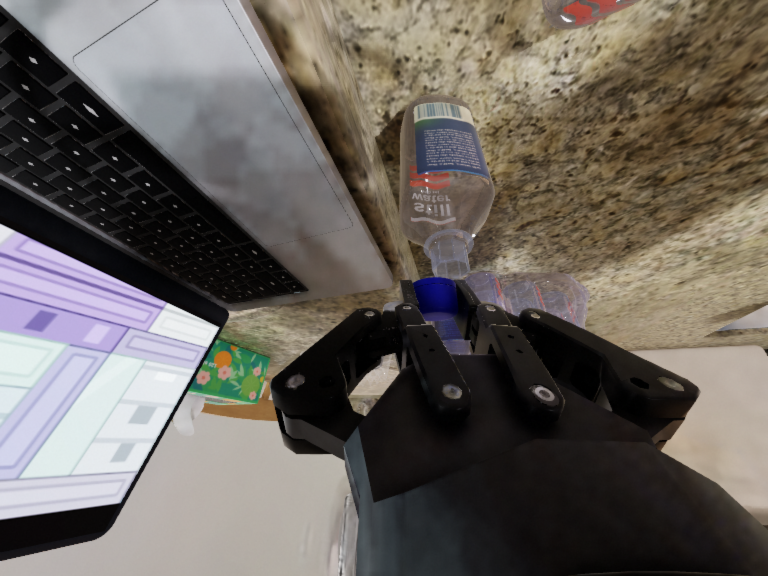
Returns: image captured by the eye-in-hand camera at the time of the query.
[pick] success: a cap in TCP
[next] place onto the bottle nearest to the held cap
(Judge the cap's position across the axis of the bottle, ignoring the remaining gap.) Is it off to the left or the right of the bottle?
left

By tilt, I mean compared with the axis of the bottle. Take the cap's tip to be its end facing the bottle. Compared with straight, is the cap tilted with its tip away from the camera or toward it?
It's tilted with its tip toward the camera.

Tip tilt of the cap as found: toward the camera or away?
As found, the tip is tilted 11° toward the camera.

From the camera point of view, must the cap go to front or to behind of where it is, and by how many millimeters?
To front, 5.7 mm
